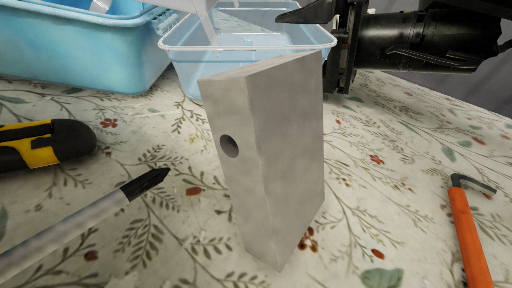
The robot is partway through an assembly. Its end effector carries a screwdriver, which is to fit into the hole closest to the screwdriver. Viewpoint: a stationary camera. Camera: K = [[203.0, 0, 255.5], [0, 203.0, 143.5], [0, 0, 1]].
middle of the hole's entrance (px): (228, 146)
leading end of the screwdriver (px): (169, 168)
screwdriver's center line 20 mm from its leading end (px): (103, 207)
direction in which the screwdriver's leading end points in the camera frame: [0.61, -0.45, 0.66]
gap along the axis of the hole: 23.6 mm
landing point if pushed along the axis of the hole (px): (220, 138)
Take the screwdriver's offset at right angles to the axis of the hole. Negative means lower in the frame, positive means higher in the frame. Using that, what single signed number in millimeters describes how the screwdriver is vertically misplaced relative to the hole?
+4.6 mm
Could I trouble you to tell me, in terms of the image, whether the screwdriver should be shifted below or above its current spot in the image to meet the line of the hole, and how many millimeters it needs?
Below, 4.6 mm
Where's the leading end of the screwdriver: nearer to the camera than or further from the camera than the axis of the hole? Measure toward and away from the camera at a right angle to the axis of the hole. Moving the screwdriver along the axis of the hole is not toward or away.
further
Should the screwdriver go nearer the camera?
Yes
